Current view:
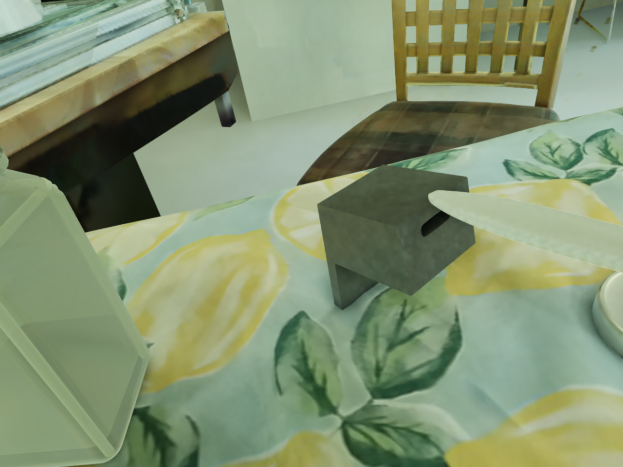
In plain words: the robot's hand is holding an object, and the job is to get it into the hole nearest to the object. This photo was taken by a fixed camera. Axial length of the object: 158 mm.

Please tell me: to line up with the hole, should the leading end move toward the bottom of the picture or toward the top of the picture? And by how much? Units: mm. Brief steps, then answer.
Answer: Leading end at (429, 195), hole at (436, 221)
Gap along the axis ≈ 1.1 mm
Pushed straight in, it lands at (426, 194)
Its miss has a component of 24.3 px toward the top of the picture
Scale that way ≈ 3.61 px/mm
Offset = 24.3 / 3.61 = 6.7 mm
Answer: Down, 6.7 mm

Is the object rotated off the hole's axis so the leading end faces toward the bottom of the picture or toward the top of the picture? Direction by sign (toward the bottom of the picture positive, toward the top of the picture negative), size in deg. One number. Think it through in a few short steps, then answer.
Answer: Leading end at (429, 195)
30 mm back along its center line: (531, 224)
If it were straight, that would be at (538, 216)
The difference has a component of 9.5 px toward the bottom of the picture
At about 4.62 px/mm, that's 9.5 / 4.62 = 2.1 mm
Its rear end leans asin(2.1 / 30) = 4° that way, so its leading end points toward the top of the picture
Answer: -4

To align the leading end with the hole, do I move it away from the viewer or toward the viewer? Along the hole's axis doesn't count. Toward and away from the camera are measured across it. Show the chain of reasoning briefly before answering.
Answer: Leading end at (429, 195), hole at (436, 221)
Gap along the axis ≈ 1.1 mm
Pushed straight in, it lands at (426, 194)
Its miss has a component of 16.0 px toward the viewer
Scale that way ≈ 2.22 px/mm
Offset = 16.0 / 2.22 = 7.2 mm
Answer: Away

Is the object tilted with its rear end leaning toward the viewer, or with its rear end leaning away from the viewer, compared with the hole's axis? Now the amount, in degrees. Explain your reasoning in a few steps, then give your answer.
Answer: If it were straight, the object would be seen about 52° from end-on
It's seen about 48° from end-on
Its rear end leans 52 - 48 = 4° toward the viewer, so its leading end points away from the viewer
Answer: Toward, 4°
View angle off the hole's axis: 54°
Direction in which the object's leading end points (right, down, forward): [-0.53, -0.28, 0.80]
